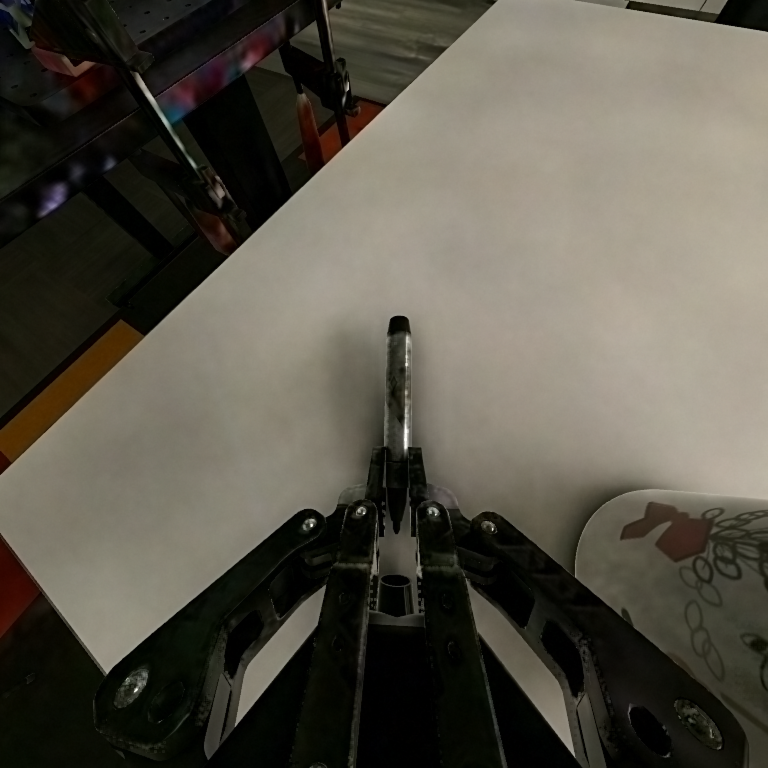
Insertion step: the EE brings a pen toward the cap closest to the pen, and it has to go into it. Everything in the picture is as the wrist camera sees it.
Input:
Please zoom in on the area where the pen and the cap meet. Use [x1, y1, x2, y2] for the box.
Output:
[340, 510, 480, 650]
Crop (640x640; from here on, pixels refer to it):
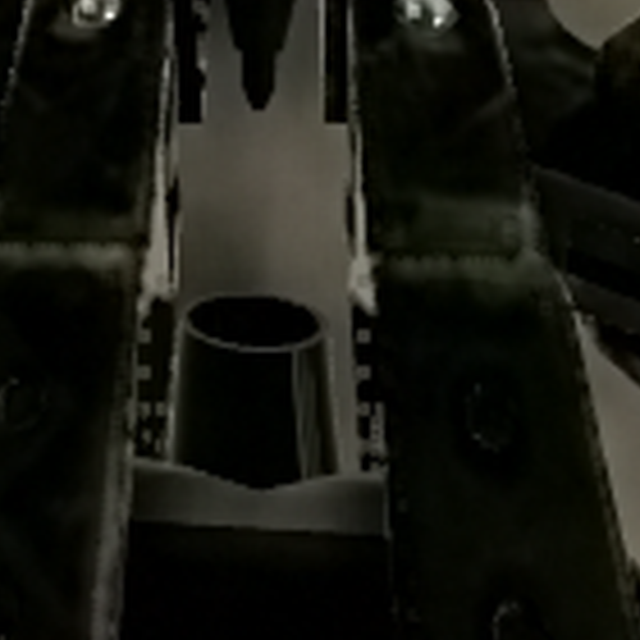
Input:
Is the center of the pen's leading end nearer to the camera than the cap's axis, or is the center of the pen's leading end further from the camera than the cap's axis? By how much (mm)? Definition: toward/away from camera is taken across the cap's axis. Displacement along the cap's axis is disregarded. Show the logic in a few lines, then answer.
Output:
Leading end at (258, 111), cap at (253, 320)
Gap along the axis ≈ 18.2 mm
Pushed straight in, it lands at (254, 304)
Its miss has a component of 16.3 px further from the camera
Scale that way ≈ 3.6 px/mm
Offset = 16.3 / 3.6 = 4.5 mm
Answer: 4.5 mm further
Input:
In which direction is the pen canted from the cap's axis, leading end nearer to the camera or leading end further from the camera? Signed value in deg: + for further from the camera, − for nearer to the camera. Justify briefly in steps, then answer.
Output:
If it were straight, the pen would be seen about 79° from end-on
It's seen about 72° from end-on
Its rear end leans 79 - 72 = 7° nearer to the camera, so its leading end points further from the camera
Answer: 7
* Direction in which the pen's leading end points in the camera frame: [-0.03, 0.98, -0.22]
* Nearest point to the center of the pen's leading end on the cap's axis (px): (257, 120)
